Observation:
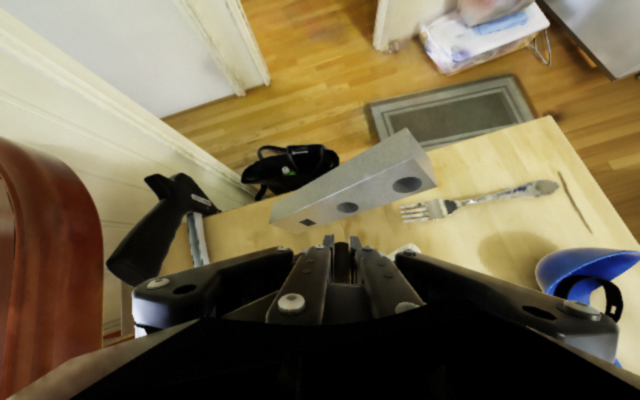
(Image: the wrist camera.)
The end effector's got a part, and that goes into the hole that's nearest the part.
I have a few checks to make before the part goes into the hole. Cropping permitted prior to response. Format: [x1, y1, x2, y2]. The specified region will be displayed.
[270, 180, 390, 300]
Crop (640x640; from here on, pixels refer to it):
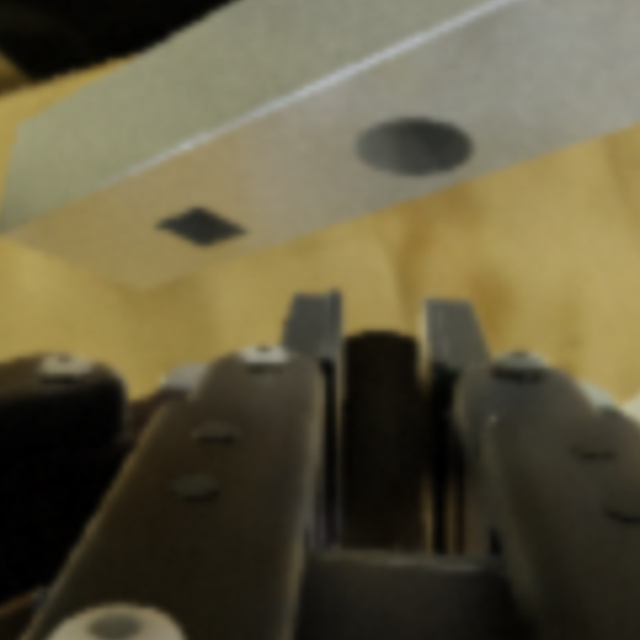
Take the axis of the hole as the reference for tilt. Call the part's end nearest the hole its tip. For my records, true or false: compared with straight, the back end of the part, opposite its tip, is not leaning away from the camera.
True
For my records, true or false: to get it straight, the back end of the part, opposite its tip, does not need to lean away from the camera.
False
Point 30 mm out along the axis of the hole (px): x=412, y=335
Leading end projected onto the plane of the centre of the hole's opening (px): x=385, y=155
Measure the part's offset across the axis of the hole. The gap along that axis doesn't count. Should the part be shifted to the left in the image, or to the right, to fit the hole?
It should be shifted to the right.
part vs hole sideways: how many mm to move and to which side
4.3 mm, right
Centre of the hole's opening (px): x=413, y=148
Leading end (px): x=381, y=350
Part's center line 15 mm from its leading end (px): x=380, y=450
